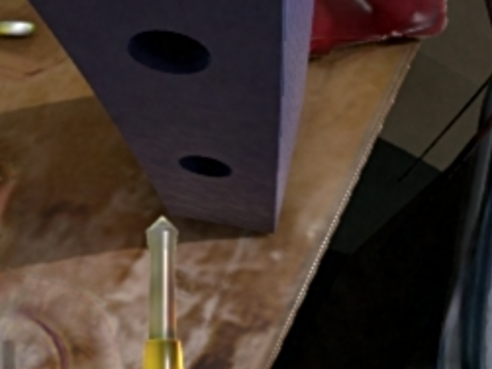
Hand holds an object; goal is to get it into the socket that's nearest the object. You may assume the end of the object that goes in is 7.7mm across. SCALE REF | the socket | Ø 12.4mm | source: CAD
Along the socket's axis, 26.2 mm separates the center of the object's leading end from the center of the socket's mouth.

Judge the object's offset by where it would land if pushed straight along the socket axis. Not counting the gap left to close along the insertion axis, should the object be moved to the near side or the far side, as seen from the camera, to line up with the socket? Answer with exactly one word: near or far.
near
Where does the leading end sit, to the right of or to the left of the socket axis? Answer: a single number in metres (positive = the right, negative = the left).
+0.0050
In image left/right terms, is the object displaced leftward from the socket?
No
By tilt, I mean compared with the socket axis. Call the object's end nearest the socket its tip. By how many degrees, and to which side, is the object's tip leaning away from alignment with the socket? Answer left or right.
12 degrees, left
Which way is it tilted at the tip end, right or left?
left
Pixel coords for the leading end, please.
(162, 216)
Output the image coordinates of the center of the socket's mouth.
(168, 53)
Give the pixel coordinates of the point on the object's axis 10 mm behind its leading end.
(162, 282)
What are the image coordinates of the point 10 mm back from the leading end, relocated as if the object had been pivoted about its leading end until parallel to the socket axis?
(147, 281)
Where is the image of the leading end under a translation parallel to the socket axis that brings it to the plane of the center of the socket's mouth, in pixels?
(199, 70)
